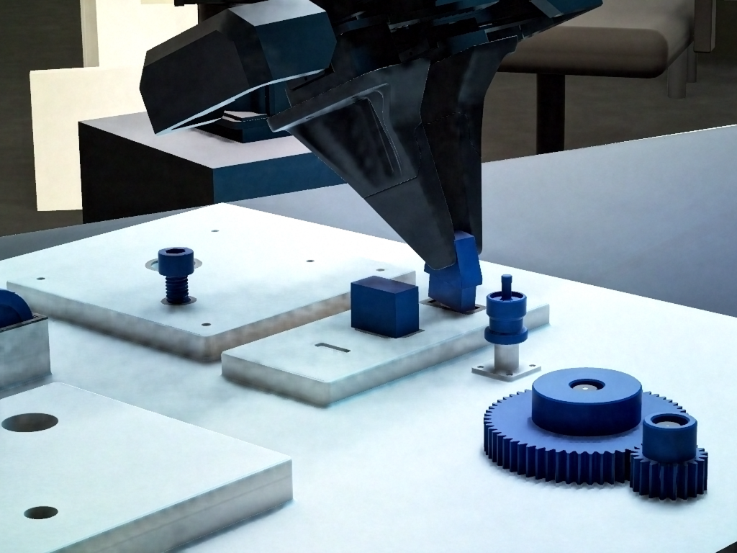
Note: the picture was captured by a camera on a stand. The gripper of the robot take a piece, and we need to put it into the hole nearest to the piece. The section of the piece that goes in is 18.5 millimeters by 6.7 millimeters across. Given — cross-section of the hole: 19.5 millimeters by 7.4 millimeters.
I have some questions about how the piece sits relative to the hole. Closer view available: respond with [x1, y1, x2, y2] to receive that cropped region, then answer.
[370, 180, 520, 330]
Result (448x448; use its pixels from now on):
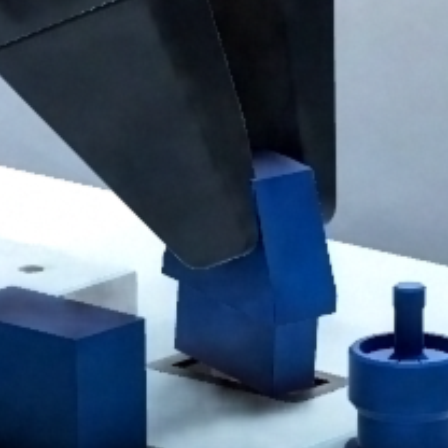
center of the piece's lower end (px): (243, 368)
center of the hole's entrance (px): (250, 373)
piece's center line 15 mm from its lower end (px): (250, 249)
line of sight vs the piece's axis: 69°
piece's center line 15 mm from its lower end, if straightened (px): (243, 246)
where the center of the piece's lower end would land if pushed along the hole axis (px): (243, 379)

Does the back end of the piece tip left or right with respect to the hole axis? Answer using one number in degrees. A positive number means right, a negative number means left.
3

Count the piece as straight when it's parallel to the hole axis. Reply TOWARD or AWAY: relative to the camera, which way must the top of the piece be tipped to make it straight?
AWAY

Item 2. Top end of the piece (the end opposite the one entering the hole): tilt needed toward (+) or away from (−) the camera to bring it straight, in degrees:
-4°

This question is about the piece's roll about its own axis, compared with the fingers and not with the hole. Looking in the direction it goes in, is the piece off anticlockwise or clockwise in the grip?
clockwise

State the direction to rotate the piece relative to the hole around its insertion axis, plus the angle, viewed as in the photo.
counterclockwise, 11°

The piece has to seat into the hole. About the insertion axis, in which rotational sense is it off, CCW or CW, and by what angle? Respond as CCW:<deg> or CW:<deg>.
CW:11

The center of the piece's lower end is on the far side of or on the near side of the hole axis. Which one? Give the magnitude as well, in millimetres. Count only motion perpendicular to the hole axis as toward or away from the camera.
2 mm to the near side

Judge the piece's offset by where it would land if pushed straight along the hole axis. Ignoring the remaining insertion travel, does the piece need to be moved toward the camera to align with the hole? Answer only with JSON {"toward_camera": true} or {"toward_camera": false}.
{"toward_camera": false}
